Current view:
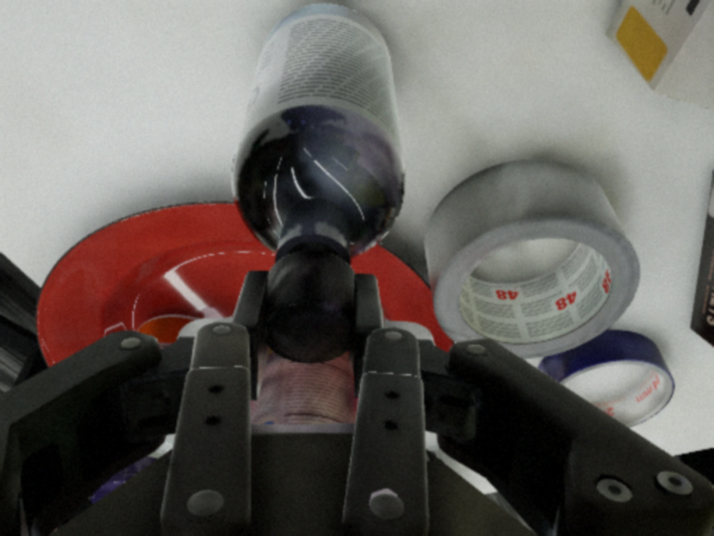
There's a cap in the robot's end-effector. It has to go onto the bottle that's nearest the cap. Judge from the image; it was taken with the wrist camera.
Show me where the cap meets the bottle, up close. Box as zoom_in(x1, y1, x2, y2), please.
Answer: zoom_in(190, 190, 370, 370)
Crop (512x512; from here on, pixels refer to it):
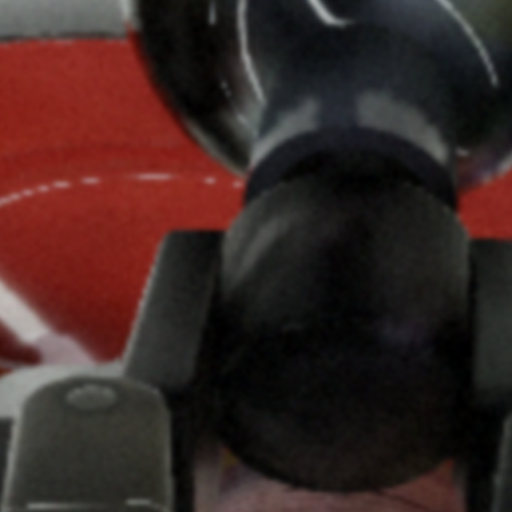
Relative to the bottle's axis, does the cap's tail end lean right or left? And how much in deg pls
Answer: 1 degree right
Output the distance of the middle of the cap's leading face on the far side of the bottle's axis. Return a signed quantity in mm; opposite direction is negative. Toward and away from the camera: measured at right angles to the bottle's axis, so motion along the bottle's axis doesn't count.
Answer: 6.2
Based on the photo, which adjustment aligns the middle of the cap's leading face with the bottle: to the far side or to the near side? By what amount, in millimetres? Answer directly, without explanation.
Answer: 6.2 mm to the near side
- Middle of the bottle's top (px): (351, 208)
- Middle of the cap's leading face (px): (348, 266)
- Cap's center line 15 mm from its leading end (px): (344, 370)
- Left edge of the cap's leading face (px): (219, 259)
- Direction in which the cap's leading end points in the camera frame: [-0.03, -0.66, 0.75]
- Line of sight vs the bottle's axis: 42 degrees
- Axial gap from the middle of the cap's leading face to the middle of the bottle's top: 2.1 mm
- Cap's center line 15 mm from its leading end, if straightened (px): (341, 372)
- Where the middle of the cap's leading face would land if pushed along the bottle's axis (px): (349, 252)
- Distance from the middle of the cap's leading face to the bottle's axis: 6.2 mm
